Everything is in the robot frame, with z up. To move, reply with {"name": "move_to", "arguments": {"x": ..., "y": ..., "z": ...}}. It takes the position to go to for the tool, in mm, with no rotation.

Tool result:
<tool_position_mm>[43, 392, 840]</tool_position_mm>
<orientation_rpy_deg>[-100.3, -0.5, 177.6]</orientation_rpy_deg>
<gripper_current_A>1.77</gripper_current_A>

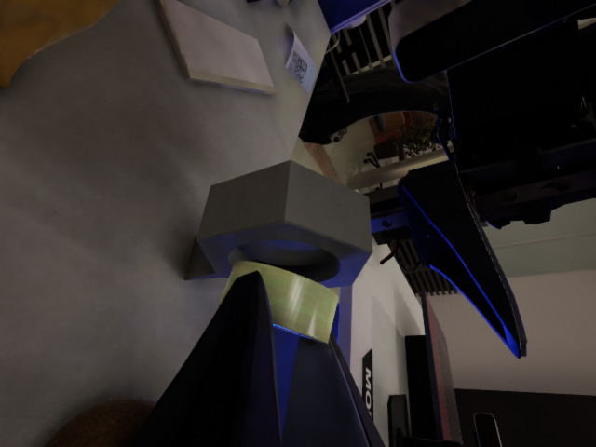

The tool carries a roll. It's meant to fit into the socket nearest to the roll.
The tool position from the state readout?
[43, 392, 840]
